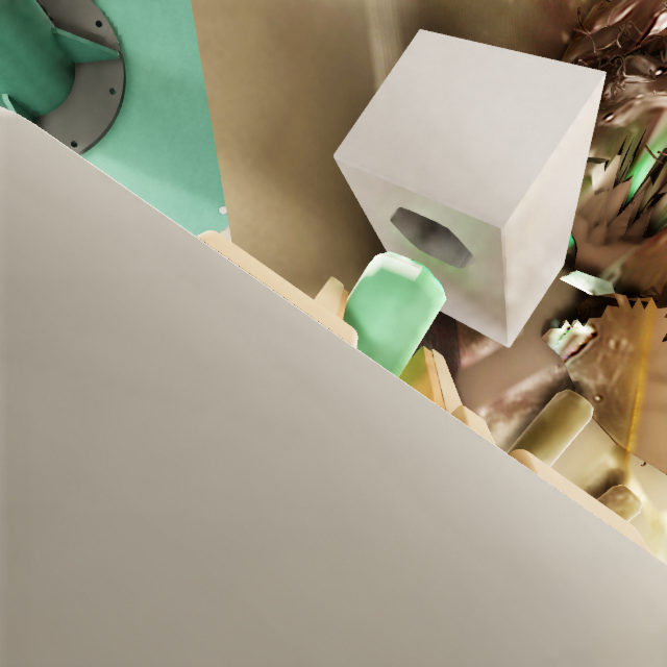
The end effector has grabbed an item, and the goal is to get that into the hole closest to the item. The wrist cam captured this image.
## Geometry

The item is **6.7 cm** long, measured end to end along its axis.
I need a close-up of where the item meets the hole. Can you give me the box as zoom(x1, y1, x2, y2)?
zoom(310, 140, 520, 350)
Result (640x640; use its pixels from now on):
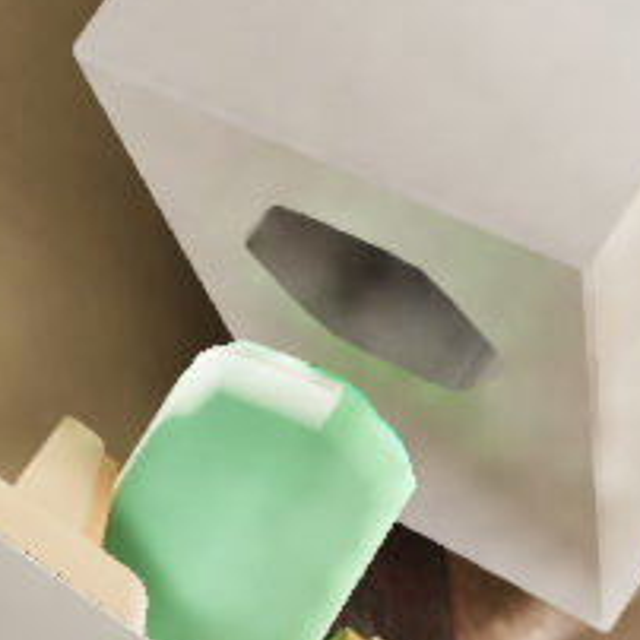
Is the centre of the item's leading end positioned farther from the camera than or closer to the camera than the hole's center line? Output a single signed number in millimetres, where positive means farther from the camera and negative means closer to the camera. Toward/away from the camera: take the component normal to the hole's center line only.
14.3
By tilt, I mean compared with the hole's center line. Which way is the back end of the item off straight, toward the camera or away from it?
Toward the camera, by 11°.
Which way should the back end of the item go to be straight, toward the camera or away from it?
Away from the camera, by 11°.
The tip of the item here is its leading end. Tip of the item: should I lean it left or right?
Right.
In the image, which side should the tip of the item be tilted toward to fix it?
Right
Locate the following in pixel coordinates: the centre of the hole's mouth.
x=369, y=303
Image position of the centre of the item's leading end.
x=310, y=405
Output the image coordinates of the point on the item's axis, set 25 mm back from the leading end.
x=170, y=629
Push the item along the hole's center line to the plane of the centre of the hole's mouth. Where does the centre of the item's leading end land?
x=347, y=349
